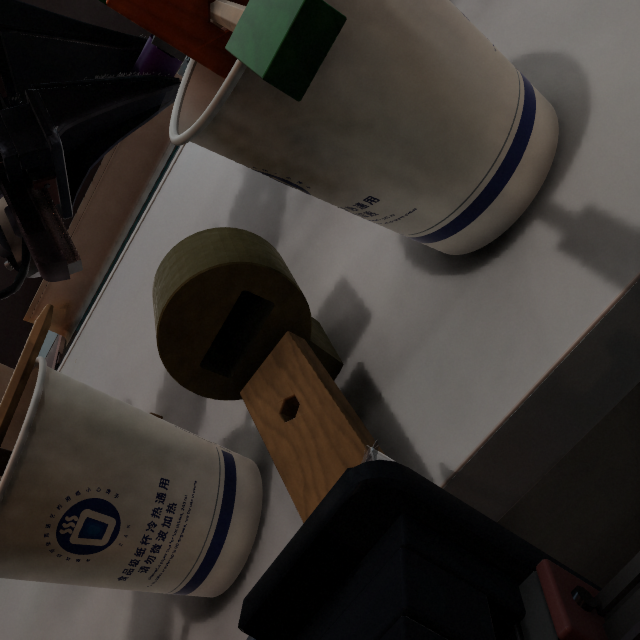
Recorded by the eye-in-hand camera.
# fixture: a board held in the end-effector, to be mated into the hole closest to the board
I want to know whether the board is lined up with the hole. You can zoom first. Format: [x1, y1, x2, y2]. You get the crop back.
[130, 180, 440, 490]
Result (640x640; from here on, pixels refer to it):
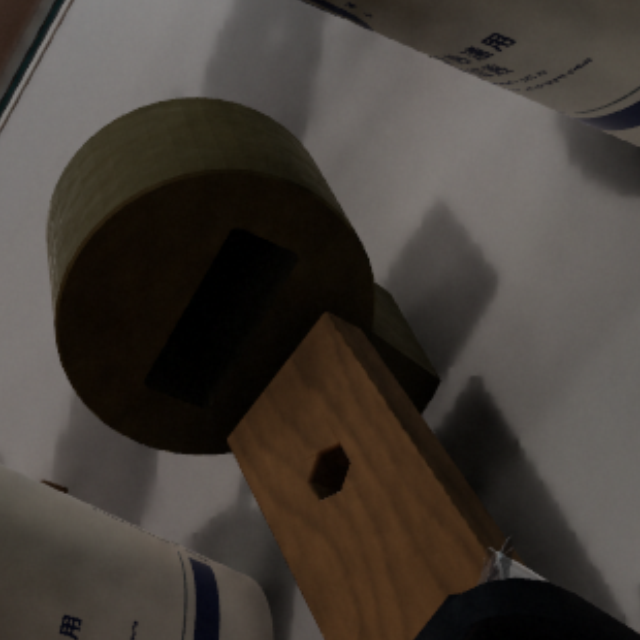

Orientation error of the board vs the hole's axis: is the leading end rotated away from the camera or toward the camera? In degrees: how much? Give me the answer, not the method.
toward, 7°

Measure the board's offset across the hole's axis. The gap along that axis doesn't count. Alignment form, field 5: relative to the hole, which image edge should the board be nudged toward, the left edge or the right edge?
Left edge

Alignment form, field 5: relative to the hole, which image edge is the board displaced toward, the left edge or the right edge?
Right edge

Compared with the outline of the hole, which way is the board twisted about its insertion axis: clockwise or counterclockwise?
It's twisted clockwise.

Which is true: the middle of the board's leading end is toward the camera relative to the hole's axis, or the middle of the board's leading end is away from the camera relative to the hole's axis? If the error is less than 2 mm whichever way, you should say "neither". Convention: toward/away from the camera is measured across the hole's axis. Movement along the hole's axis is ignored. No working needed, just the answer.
away

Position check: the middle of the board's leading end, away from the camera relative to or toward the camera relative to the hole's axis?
away

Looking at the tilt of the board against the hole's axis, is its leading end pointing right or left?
left

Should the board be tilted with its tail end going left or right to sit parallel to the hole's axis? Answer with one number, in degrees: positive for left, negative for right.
+6

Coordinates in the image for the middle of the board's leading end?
[292, 384]

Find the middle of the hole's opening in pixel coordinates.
[220, 320]

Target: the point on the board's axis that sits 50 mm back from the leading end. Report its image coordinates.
[425, 609]

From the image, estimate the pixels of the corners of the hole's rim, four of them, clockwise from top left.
[233, 225], [301, 255], [208, 410], [141, 385]

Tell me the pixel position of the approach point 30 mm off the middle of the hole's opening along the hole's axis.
[254, 423]

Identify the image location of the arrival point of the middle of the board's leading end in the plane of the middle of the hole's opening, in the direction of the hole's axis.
[282, 357]

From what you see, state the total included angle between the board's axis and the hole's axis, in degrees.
10°
